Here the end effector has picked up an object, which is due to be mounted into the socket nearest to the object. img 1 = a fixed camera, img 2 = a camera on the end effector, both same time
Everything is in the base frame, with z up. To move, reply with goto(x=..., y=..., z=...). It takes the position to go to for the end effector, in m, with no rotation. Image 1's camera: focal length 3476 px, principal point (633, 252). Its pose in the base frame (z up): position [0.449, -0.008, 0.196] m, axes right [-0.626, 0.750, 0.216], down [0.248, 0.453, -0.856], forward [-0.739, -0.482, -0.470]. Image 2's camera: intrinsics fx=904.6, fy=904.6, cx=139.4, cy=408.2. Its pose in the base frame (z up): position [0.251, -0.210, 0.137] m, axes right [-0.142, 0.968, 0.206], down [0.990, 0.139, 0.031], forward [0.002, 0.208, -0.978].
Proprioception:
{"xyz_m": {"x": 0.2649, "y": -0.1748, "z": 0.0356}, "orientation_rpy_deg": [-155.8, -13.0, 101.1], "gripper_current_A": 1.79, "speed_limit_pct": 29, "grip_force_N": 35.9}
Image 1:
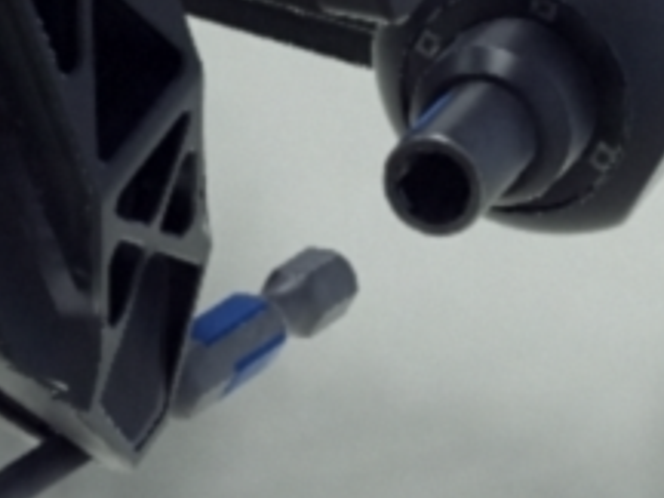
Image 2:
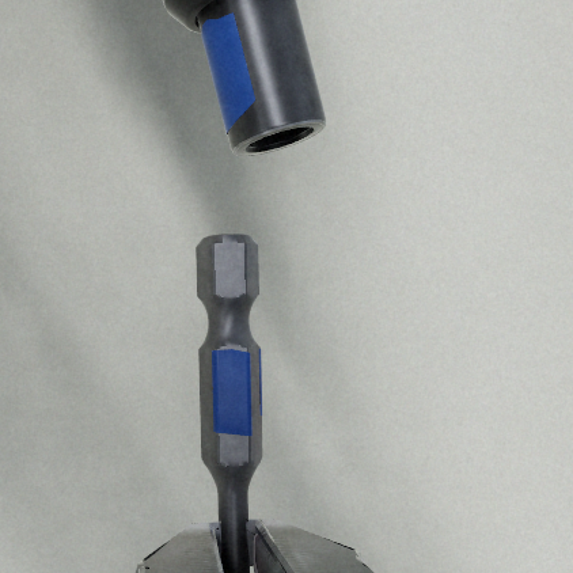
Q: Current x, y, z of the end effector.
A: {"x": 0.2649, "y": -0.1748, "z": 0.0356}
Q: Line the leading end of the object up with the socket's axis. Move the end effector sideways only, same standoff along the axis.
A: goto(x=0.2625, y=-0.1699, z=0.0438)
